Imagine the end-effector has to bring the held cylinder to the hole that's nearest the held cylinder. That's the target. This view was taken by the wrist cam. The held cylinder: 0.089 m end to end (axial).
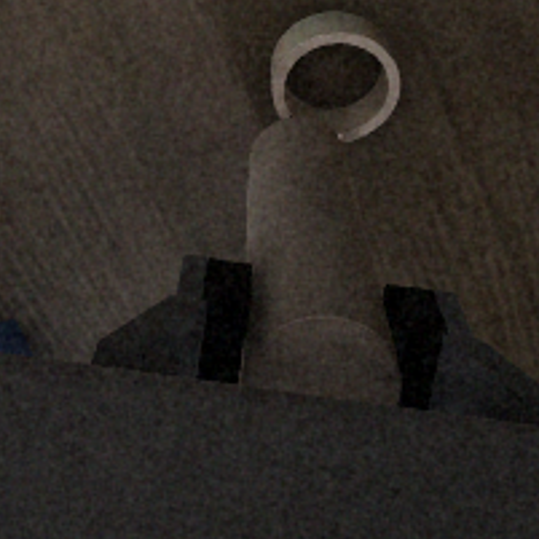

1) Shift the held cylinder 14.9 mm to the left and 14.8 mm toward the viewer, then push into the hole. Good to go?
Not yet. That move goes the wrong way. Swing the held cylinder's back end 11 deg away from the viewer, pivoting on its leading end. Move the held cylinder 14.9 mm to the right and 14.8 mm toward the viewer. Then guide it straight in.
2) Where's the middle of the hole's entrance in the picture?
[336, 89]
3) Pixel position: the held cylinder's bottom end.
[297, 160]
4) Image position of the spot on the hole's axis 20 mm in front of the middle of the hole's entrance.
[343, 127]
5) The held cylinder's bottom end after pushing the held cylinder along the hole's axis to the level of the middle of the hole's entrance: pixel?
[295, 135]
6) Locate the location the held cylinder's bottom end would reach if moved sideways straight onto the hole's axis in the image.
[340, 113]
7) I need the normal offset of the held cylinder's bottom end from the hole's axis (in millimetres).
21.0
